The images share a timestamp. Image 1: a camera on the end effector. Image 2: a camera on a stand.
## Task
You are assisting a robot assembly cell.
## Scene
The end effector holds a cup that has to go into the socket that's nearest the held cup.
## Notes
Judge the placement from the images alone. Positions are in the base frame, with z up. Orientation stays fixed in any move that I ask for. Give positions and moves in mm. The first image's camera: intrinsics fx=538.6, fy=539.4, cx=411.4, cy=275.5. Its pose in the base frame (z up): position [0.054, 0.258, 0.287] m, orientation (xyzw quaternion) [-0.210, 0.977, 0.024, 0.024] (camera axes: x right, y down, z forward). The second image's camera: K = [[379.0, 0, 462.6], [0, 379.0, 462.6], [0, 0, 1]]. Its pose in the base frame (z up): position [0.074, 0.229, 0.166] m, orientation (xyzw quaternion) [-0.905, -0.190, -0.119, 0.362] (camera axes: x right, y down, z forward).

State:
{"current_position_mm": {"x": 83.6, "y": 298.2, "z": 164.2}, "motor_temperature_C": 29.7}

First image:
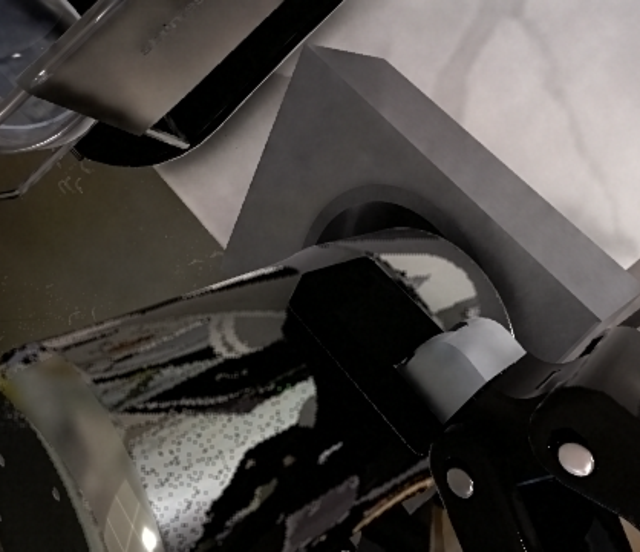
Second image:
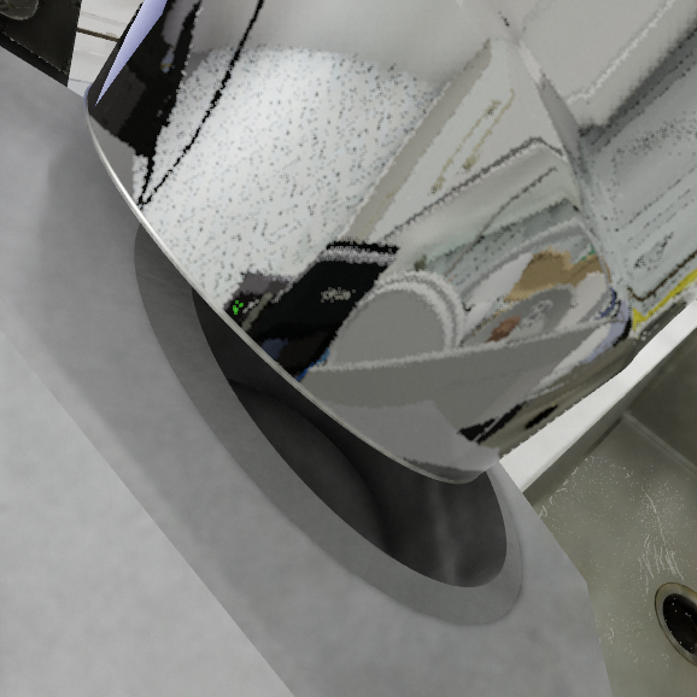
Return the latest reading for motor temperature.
29.7 C

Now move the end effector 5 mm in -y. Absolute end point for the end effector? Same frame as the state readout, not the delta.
{"x": 83.6, "y": 293.2, "z": 164.2}

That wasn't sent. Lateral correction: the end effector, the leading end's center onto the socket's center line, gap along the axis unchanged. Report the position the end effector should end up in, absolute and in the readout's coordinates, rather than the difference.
{"x": 98.1, "y": 298.3, "z": 156.2}
